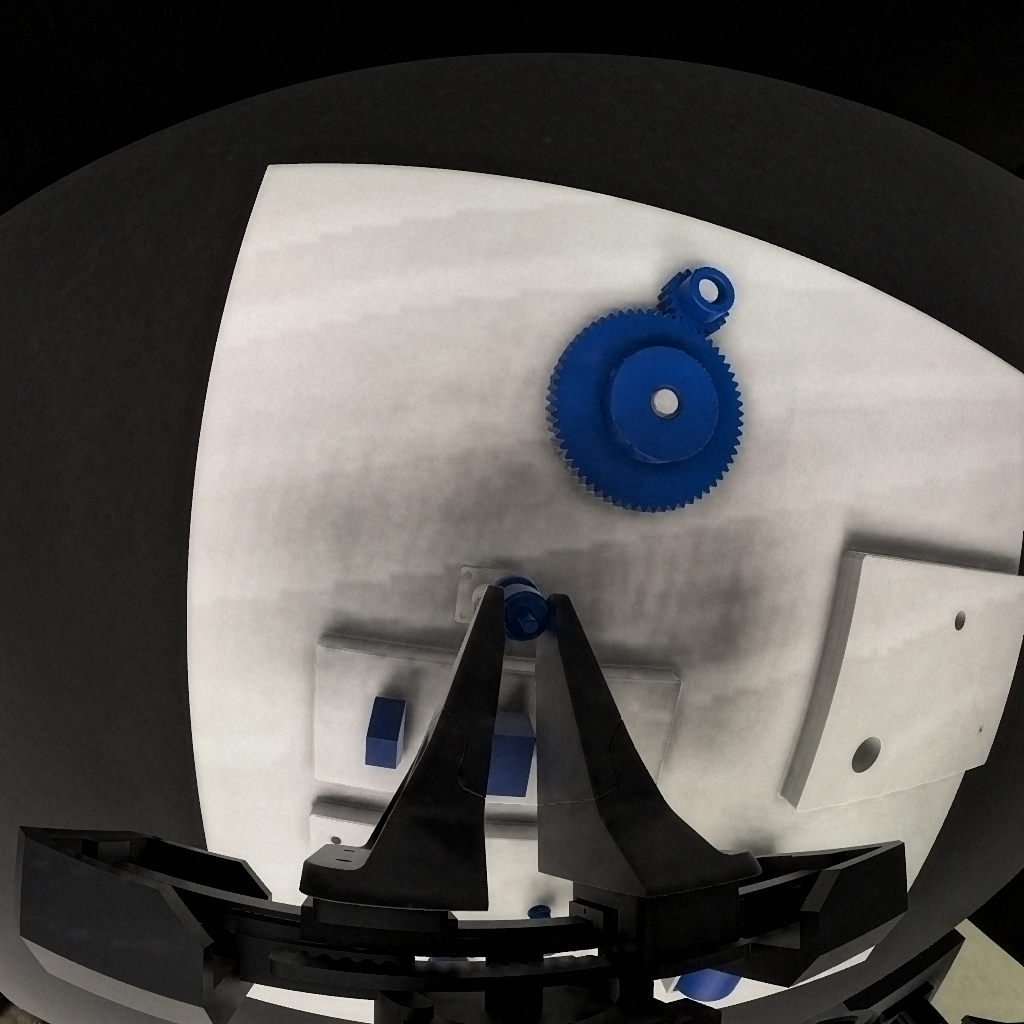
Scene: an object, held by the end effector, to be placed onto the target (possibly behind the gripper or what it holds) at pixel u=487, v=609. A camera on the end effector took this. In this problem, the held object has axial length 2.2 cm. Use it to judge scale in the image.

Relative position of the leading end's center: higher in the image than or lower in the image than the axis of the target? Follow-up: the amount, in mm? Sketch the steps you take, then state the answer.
Leading end at [512, 599], target at [487, 609]
Gap along the axis ≈ 3.4 mm
Pushed straight on, it lands at [511, 596]
Its miss has a component of 11.9 px toward the top of the picture
Scale that way ≈ 3.53 px/mm
Offset = 11.9 / 3.53 = 3.4 mm
=> 3.4 mm higher
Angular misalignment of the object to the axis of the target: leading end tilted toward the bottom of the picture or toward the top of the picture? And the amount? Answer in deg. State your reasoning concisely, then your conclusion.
Leading end at [512, 599]
20 mm back along its center line: [529, 624]
If it were straight, that would be at [520, 618]
The difference has a component of 7.2 px toward the bottom of the picture
At about 4.16 px/mm, that's 7.2 / 4.16 = 1.7 mm
Its rear end leans asin(1.7 / 20) = 5° that way, so its leading end points toward the top of the picture
=> 5 degrees up
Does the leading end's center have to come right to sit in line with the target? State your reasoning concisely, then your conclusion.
Leading end at [512, 599], target at [487, 609]
Gap along the axis ≈ 3.4 mm
Pushed straight on, it lands at [511, 596]
Its miss has a component of 24.0 px right
Scale that way ≈ 3.63 px/mm
Offset = 24.0 / 3.63 = 6.6 mm
=> no
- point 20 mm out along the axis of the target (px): [491, 628]
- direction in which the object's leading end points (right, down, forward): [-0.19, -0.13, 0.97]
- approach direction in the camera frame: [-0.08, -0.05, 1.00]
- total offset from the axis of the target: 7.4 mm
